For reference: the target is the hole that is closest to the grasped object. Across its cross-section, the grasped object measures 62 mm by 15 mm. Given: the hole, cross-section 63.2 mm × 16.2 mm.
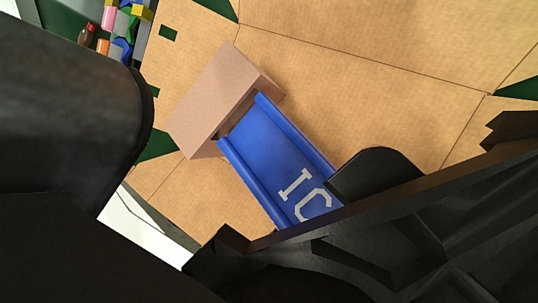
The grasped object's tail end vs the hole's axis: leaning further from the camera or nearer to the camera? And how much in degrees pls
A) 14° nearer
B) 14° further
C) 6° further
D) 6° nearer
D
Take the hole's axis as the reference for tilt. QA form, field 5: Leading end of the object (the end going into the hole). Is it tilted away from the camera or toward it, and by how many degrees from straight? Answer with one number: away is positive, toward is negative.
6°
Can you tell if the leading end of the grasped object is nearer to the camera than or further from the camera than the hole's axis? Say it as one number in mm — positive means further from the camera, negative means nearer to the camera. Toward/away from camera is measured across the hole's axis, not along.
-2.3
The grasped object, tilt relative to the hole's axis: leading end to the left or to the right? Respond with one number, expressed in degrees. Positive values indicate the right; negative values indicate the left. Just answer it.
1
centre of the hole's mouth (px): (235, 116)
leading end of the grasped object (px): (241, 120)
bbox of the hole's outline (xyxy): [209, 87, 262, 140]
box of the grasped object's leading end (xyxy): [215, 90, 267, 144]
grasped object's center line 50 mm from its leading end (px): (275, 161)
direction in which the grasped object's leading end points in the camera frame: [-0.60, -0.72, 0.34]
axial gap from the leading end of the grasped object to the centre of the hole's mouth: 7.5 mm
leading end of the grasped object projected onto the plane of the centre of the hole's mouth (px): (236, 114)
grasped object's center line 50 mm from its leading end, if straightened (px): (277, 161)
